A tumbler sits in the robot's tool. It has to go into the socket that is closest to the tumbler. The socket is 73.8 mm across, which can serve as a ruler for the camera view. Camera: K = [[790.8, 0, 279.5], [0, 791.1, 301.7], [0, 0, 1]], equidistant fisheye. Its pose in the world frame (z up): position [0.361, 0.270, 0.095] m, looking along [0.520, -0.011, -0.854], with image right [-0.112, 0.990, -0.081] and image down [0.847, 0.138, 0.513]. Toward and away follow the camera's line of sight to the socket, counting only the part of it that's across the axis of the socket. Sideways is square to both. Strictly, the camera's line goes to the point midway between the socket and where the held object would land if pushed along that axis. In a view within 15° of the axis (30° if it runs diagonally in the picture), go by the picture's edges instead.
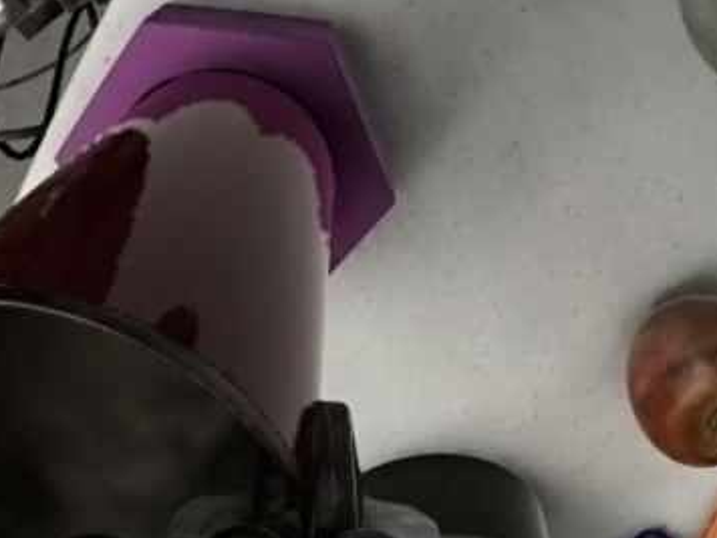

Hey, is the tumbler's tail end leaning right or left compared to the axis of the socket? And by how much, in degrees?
Left, 3°
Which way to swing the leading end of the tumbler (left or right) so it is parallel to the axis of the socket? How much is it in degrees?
Left, 3°
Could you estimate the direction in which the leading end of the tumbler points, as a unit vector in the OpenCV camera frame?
[0.15, -0.54, 0.83]
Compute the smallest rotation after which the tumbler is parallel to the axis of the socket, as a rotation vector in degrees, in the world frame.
[-4, -2, 0]
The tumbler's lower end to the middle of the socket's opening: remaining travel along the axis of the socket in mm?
4.1 mm
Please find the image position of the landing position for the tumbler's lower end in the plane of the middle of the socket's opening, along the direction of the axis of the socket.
[226, 170]
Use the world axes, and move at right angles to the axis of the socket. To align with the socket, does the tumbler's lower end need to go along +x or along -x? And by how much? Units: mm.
+x, 3.0 mm
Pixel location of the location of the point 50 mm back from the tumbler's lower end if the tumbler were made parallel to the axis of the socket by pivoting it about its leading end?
[196, 247]
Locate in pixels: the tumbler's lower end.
[224, 175]
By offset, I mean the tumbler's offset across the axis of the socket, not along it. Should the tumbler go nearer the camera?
No
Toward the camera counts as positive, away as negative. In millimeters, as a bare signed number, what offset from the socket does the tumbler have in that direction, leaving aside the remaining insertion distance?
3.3
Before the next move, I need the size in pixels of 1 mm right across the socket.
3.1
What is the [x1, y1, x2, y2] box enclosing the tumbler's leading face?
[120, 71, 333, 269]
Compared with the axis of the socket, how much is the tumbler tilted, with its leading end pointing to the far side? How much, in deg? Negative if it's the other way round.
-3
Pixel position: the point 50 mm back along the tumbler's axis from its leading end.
[184, 252]
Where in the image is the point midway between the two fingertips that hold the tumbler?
[304, 442]
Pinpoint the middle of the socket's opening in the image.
[220, 179]
